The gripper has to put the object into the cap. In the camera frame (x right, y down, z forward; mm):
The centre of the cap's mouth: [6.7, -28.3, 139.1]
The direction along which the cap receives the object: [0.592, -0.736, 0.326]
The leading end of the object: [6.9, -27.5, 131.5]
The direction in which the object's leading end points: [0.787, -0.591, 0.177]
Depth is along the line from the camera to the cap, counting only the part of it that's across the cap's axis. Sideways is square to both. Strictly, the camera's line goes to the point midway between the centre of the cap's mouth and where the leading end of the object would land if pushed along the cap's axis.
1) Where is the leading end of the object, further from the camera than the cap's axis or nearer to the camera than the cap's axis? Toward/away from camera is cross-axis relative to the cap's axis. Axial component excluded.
nearer
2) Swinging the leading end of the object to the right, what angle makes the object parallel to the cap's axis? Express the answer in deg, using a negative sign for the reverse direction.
-13.1
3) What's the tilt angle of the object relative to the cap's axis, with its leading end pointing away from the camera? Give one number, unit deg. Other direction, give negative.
-9.9
